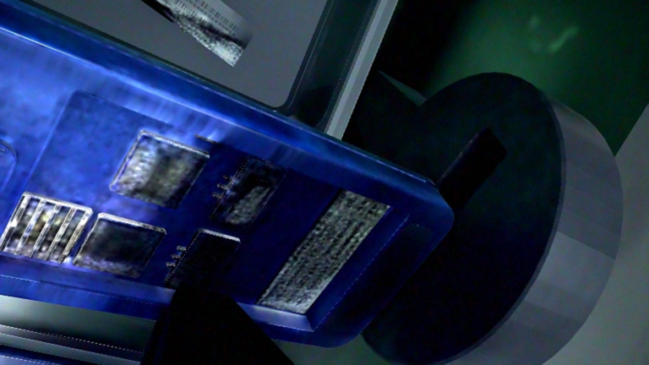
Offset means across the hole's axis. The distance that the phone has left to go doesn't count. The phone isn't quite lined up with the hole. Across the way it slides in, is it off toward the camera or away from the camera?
toward
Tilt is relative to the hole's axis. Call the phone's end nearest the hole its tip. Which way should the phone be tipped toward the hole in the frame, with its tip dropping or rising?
dropping
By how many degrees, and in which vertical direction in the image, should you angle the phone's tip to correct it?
3° down
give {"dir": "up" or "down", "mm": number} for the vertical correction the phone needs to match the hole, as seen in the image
{"dir": "up", "mm": 20}
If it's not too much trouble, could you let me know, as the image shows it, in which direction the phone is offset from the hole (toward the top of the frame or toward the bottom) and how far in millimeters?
Toward the bottom of the frame, 20 mm
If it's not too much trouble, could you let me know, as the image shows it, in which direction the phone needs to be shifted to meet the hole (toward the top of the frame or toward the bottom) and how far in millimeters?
Toward the top of the frame, 20 mm
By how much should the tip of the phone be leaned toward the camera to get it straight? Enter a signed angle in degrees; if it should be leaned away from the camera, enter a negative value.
9°
